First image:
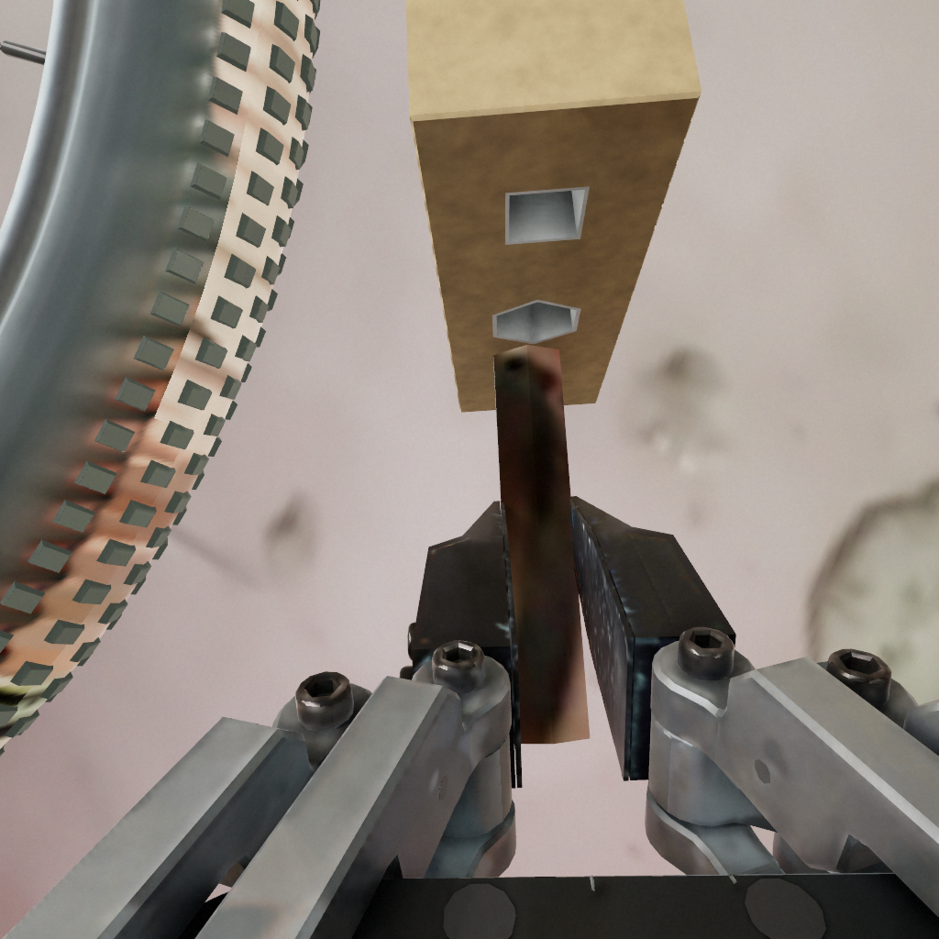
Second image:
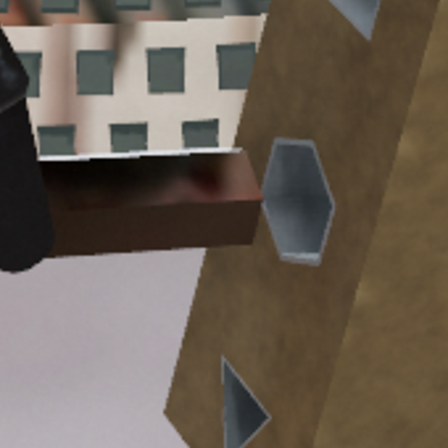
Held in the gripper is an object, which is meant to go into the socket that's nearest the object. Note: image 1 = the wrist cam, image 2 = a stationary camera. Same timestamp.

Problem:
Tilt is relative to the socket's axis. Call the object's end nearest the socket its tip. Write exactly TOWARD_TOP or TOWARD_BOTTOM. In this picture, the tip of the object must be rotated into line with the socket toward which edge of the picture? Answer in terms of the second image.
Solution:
TOWARD_BOTTOM

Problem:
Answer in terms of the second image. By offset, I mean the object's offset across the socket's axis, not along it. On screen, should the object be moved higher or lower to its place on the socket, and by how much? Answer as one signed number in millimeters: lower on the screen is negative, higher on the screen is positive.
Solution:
-1.1 mm

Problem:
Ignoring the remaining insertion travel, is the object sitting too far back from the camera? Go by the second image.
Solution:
Yes.
